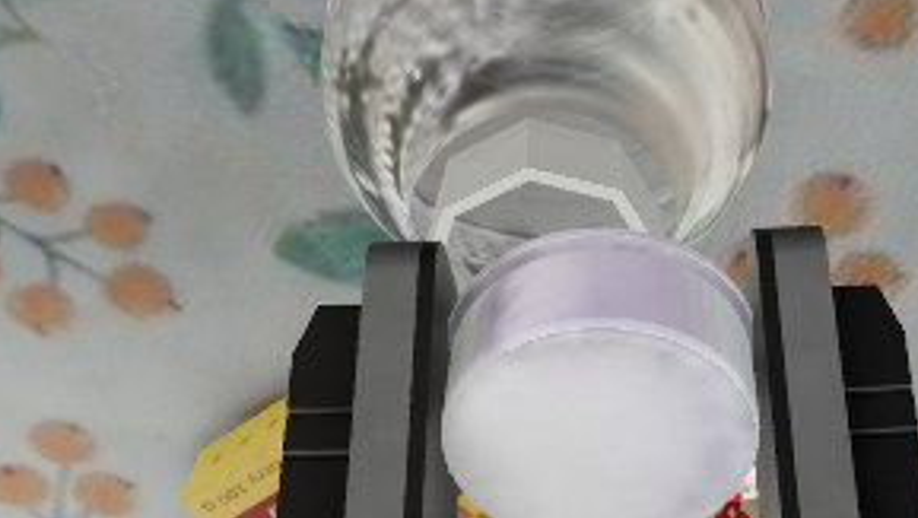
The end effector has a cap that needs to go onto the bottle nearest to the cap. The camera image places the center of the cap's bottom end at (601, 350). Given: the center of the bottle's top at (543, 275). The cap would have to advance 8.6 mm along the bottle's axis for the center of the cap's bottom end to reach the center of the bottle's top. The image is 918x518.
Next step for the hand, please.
Swing the cap's back end 5° closer to the camera, pivoting on its leading end. Move the cap 6.0 mm left and 3.4 mm closer to the camera. Then slide it straight on.

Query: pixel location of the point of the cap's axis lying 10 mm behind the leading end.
(602, 420)

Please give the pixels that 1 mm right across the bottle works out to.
9.6

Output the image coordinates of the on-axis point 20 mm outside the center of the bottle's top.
(539, 395)

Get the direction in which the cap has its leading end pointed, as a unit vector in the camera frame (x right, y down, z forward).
[-0.03, -0.60, 0.80]

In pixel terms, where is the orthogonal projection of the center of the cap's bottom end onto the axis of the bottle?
(541, 323)

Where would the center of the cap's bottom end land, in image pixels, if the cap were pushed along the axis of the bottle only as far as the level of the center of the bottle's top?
(600, 302)

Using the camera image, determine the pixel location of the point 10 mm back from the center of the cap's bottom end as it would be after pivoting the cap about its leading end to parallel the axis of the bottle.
(603, 413)
